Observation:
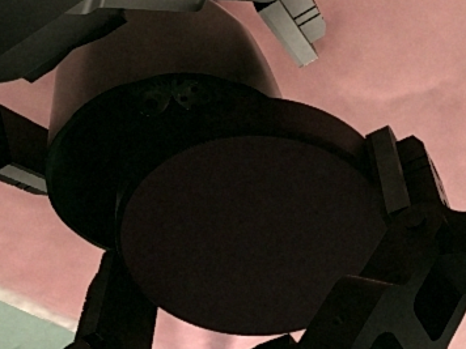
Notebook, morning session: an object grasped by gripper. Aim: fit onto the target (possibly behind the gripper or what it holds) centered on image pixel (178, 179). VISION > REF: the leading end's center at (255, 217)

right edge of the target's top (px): (303, 155)
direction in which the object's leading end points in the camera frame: [-0.01, -0.64, 0.77]
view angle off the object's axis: 40°
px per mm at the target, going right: 3.4
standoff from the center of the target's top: 11 mm
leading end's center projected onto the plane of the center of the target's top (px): (249, 192)
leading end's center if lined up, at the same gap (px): (182, 206)
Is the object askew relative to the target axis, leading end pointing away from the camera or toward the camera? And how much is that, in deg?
9° away
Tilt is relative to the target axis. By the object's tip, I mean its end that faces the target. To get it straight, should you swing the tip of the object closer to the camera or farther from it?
closer
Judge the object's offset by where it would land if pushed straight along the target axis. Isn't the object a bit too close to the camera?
No
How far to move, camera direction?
11 mm toward the camera.
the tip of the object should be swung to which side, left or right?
left
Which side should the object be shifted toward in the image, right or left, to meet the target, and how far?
Left, 20 mm
